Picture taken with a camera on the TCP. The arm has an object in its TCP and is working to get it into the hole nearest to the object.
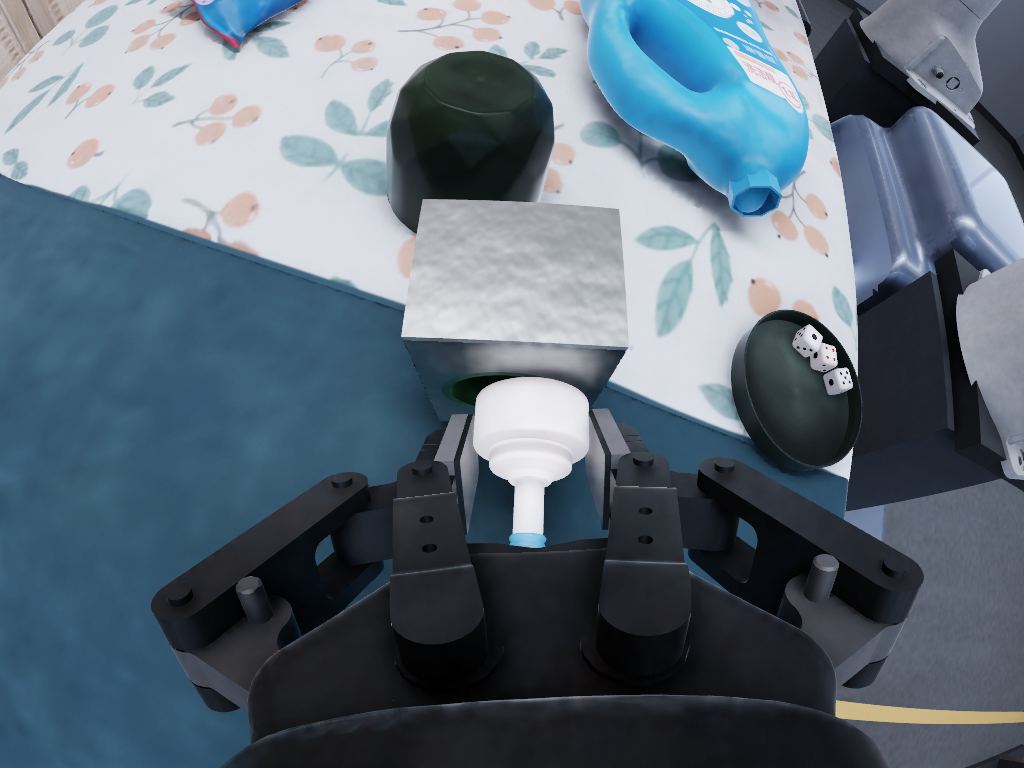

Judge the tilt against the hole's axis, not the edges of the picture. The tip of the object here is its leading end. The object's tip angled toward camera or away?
away

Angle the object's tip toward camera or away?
toward

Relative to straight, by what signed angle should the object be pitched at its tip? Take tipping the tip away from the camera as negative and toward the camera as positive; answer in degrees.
+11°

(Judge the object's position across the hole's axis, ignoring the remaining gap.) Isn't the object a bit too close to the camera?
Yes

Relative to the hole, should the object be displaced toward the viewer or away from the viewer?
Away from the viewer

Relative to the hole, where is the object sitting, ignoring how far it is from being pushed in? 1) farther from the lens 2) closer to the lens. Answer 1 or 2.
2

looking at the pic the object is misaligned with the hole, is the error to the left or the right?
to the right
